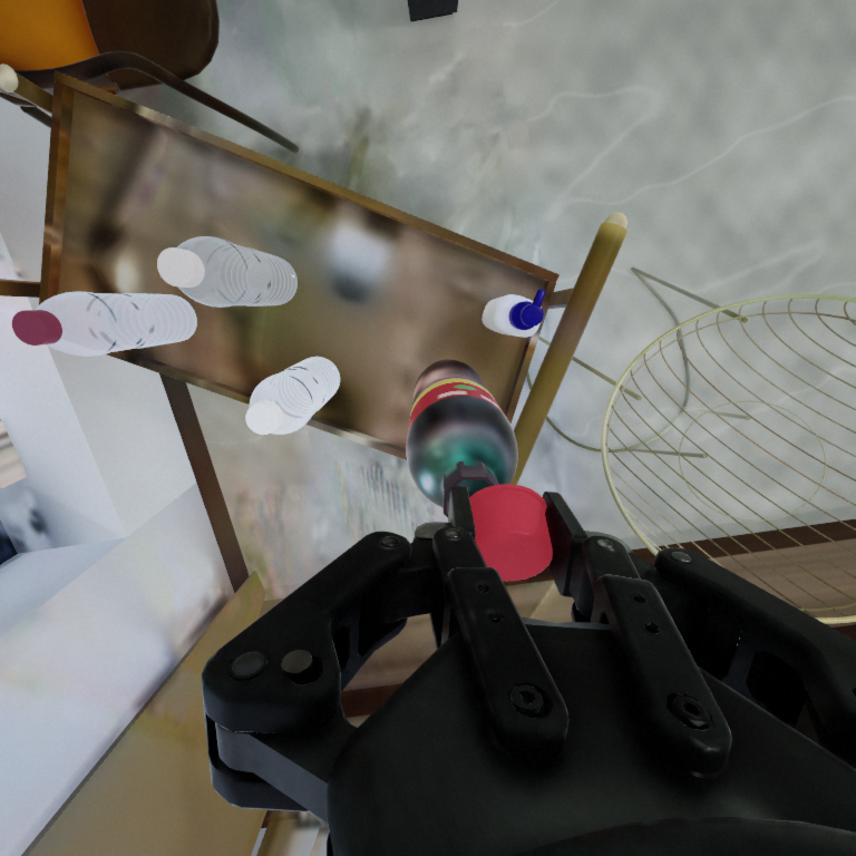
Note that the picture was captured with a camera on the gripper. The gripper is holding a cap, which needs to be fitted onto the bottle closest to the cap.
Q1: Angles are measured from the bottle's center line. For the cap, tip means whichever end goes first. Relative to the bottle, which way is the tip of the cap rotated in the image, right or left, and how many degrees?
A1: Right, 10 degrees
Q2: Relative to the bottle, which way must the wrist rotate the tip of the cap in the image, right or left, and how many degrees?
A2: Left, 10 degrees
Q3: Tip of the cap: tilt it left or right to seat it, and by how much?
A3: Left by 10°
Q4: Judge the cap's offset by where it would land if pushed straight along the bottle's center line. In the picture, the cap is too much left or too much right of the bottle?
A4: Too much right
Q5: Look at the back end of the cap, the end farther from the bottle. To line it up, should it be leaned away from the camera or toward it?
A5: Toward it
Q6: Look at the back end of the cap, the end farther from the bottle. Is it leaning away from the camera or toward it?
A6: Away
